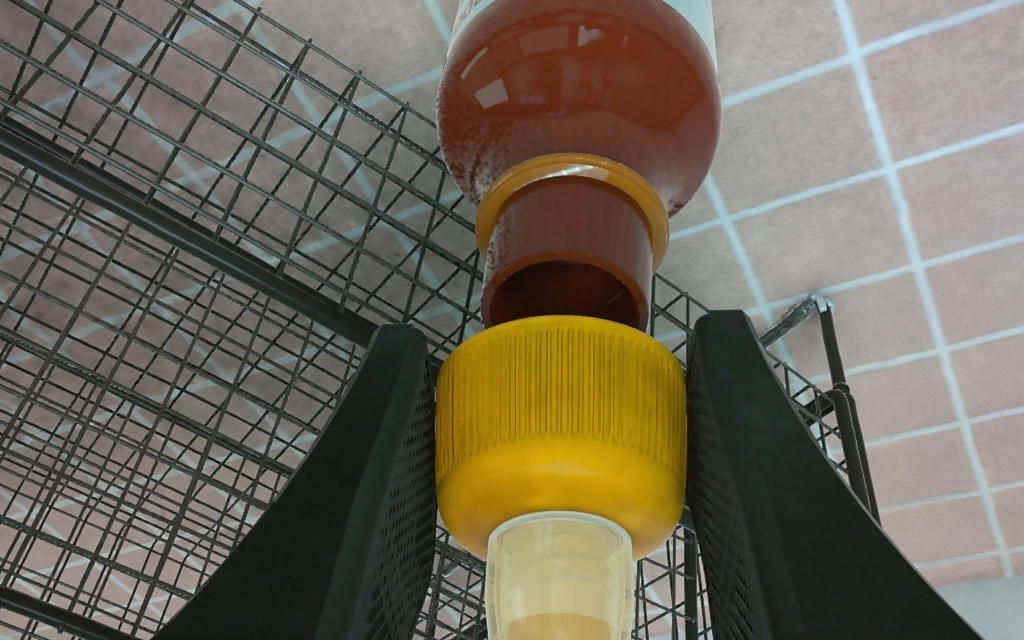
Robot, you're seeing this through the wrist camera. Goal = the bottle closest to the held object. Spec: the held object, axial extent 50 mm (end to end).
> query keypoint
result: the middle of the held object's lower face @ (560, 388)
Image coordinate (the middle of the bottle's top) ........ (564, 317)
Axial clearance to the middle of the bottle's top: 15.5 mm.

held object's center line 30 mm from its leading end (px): (562, 609)
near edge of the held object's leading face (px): (568, 312)
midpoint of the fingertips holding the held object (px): (560, 379)
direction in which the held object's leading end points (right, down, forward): [0.02, -0.80, 0.60]
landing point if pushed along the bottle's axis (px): (566, 307)
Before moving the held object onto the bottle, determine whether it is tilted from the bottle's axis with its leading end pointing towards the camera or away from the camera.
towards
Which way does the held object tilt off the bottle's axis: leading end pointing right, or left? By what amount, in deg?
left, 4°
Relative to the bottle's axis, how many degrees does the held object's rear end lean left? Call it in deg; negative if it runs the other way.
-4
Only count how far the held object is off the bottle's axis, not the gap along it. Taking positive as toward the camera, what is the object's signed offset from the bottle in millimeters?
+2.0 mm
